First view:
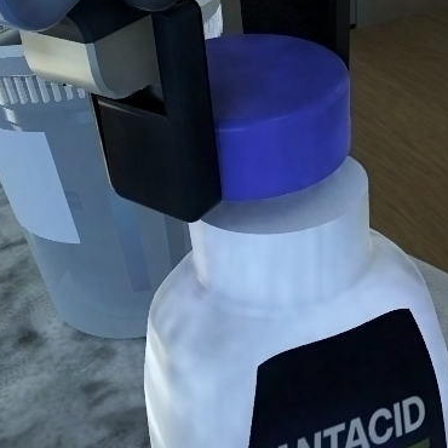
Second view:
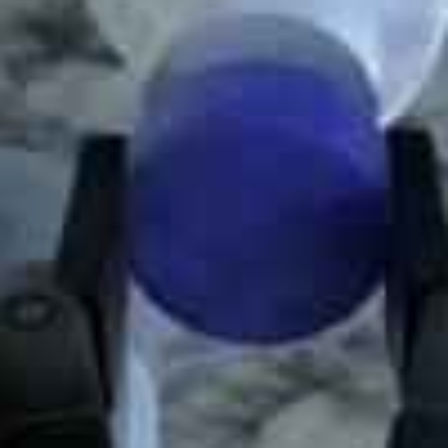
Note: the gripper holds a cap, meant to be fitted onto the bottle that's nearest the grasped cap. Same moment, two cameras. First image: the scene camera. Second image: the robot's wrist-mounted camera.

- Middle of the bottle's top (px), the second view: (259, 116)
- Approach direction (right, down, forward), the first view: [0.17, 0.83, 0.52]
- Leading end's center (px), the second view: (259, 178)
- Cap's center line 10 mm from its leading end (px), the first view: (241, 98)
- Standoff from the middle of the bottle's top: 7.1 mm

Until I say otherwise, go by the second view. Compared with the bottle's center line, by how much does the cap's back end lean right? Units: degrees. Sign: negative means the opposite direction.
1

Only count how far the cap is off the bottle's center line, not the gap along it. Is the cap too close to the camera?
No.
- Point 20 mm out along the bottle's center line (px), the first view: (264, 86)
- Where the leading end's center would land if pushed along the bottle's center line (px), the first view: (247, 176)

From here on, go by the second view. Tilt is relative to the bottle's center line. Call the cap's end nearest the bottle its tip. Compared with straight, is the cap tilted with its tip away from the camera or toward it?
It's tilted with its tip away from the camera.

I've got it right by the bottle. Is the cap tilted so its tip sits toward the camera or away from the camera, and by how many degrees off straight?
Tip away from the camera, 5°
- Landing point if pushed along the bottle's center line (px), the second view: (261, 149)
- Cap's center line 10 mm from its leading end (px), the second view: (258, 217)
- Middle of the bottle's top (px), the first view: (273, 182)
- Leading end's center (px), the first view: (244, 144)

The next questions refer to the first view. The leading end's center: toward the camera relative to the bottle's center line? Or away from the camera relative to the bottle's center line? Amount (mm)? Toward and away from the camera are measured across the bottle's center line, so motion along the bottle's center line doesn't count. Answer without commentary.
3.8 mm away

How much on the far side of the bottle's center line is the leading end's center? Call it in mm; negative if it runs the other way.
3.8
